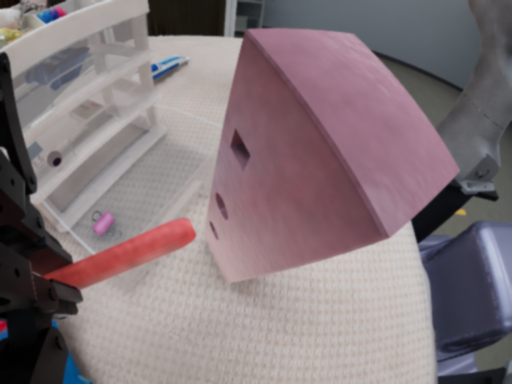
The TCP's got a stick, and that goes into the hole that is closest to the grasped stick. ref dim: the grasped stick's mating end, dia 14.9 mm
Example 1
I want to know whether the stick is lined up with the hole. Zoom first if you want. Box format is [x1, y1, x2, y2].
[60, 140, 270, 350]
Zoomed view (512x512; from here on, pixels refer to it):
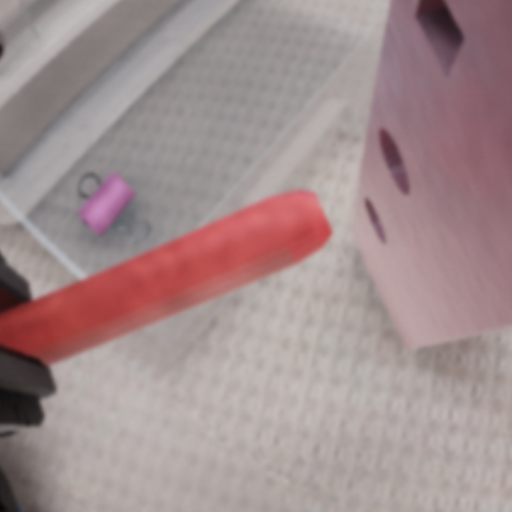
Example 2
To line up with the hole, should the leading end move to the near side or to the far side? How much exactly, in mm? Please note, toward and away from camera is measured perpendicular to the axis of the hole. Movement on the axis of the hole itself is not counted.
Can't tell exactly from this view: somewhere between 2.0 mm to the near side and 8.0 mm to the far side. A closer look or another angle would help.
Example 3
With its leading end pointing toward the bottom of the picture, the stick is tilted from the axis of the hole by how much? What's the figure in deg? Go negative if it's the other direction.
-1
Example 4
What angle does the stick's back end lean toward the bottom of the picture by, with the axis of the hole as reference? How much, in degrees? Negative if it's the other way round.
1
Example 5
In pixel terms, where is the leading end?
(324, 212)
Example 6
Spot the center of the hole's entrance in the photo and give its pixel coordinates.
(393, 161)
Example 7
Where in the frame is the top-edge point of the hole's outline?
(380, 127)
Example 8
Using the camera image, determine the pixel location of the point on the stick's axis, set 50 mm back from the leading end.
(111, 300)
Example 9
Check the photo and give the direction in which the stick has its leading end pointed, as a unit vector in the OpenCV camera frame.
[0.88, -0.36, 0.29]
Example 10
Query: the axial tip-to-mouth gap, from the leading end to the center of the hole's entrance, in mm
18.3 mm
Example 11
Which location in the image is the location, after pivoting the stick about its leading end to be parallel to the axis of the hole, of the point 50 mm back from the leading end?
(103, 299)
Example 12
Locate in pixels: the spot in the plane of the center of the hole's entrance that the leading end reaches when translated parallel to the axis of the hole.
(405, 180)
